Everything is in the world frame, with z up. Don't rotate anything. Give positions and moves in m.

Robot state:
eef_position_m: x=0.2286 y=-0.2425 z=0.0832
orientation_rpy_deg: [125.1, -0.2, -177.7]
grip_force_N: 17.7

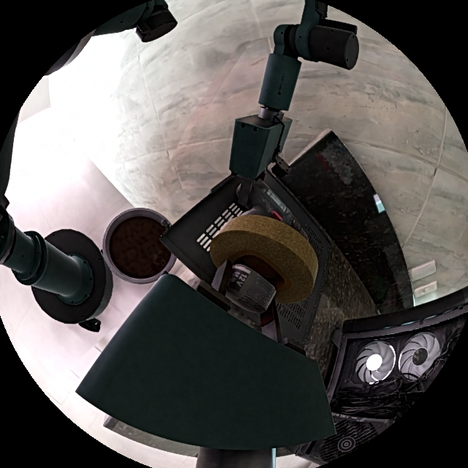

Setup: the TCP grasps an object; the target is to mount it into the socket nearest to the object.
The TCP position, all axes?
x=0.2286 y=-0.2425 z=0.0832

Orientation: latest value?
[125.1, -0.2, -177.7]
